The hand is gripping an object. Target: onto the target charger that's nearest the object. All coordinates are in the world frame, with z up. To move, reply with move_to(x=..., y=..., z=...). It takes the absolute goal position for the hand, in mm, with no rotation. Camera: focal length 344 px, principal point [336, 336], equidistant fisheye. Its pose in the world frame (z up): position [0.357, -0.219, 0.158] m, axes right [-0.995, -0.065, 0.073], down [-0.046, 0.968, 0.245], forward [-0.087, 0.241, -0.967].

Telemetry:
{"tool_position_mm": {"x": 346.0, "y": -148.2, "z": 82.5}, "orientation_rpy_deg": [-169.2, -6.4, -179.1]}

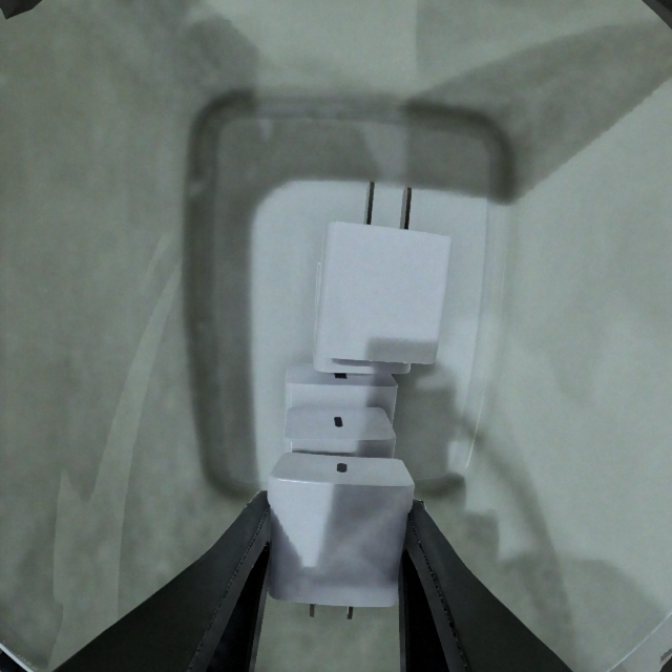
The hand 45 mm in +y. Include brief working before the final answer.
Now at {"x": 346.0, "y": -148.2, "z": 82.5}
Move by {"x": 0.0, "y": 45.0, "z": 0.0}
x: 346.0 + 0.0 = 346.0
y: -148.2 + 45.0 = -103.2
z: 82.5 + 0.0 = 82.5
Answer: move_to(x=346.0, y=-103.2, z=82.5)
